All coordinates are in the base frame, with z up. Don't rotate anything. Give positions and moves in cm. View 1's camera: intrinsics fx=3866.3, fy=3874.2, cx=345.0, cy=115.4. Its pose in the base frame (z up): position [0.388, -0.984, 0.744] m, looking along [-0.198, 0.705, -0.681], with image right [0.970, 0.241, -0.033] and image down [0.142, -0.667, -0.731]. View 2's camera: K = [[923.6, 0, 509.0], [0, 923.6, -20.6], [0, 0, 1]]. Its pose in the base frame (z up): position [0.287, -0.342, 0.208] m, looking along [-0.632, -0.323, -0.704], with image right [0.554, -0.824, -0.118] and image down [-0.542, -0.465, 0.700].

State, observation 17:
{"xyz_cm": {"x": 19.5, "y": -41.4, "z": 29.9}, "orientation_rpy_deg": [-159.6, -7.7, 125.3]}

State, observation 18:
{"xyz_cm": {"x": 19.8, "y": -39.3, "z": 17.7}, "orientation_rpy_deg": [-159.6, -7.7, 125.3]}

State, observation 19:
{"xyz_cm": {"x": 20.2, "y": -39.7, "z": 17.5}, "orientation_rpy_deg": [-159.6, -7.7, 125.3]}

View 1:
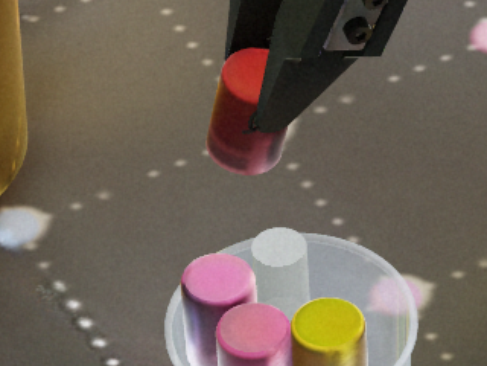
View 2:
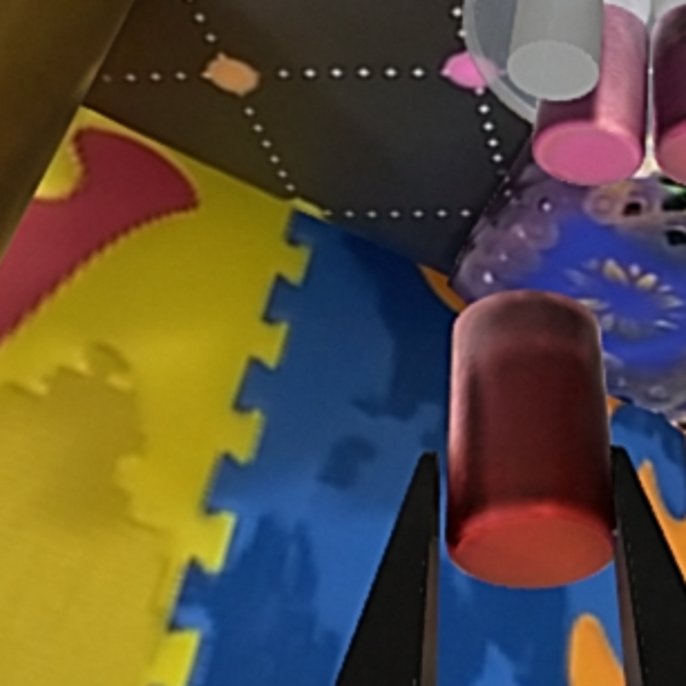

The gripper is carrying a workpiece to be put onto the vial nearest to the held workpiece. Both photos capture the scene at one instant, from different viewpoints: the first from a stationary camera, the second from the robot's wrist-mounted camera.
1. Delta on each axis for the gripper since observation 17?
{"x": 0.7, "y": 1.7, "z": -12.4}
